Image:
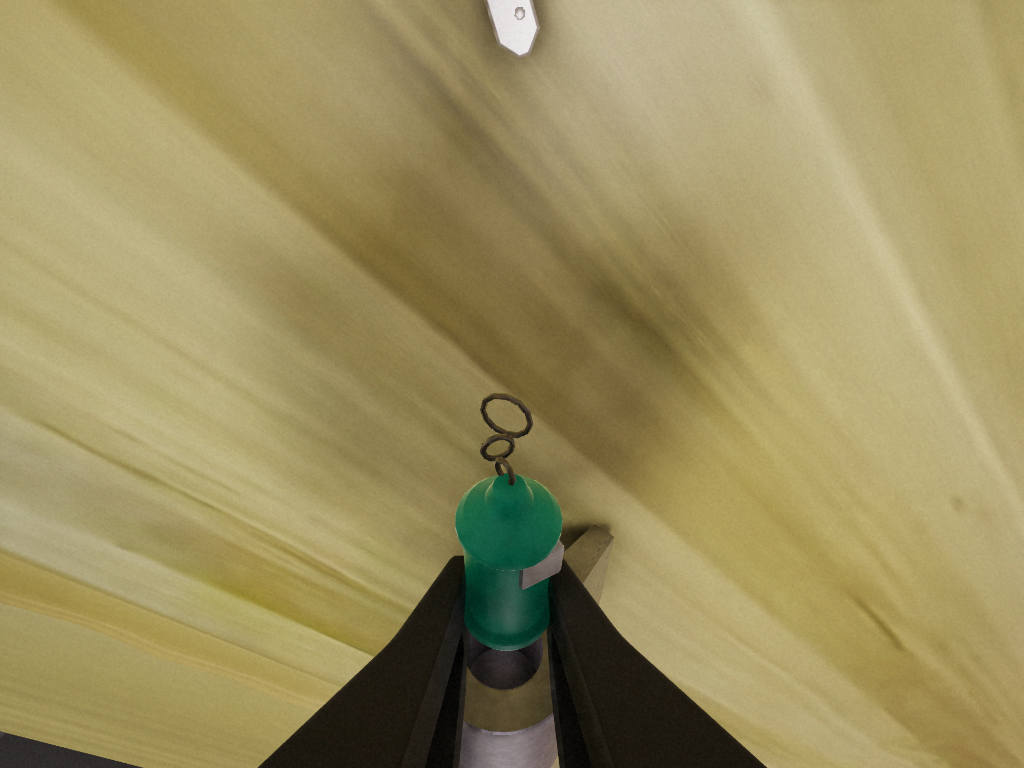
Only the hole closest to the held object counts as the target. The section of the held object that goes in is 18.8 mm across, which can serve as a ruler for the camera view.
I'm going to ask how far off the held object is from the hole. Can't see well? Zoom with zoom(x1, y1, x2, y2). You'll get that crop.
zoom(300, 248, 820, 768)
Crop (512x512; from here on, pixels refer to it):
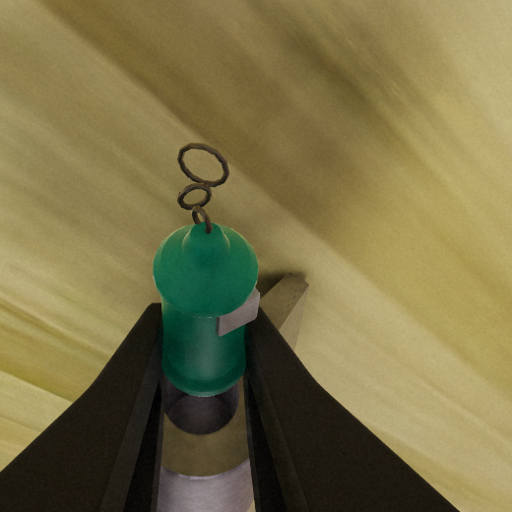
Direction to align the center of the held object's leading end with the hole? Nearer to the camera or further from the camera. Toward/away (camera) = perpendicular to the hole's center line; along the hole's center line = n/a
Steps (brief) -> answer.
Leading end at (203, 350), hole at (200, 392)
Gap along the axis ≈ 35.2 mm
Pushed straight in, it lands at (201, 428)
Its miss has a component of 35.5 px nearer to the camera
Scale that way ≈ 4.0 px/mm
Offset = 35.5 / 4.0 = 8.9 mm
Answer: further
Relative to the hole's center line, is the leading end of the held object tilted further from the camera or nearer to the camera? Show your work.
Leading end at (203, 350)
50 mm back along its center line: (207, 187)
If it were straight, that would be at (209, 164)
The difference has a component of 21.6 px nearer to the camera
At about 4.36 px/mm, that's 21.6 / 4.36 = 5.0 mm
Its rear end leans asin(5.0 / 50) = 6° that way, so its leading end points further from the camera
Answer: further
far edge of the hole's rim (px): (201, 355)
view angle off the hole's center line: 27 deg
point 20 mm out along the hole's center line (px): (201, 350)
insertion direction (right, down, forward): [-0.02, 0.82, 0.57]
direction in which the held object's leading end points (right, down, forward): [-0.02, 0.76, 0.65]
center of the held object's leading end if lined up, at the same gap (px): (202, 313)
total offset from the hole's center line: 8.9 mm
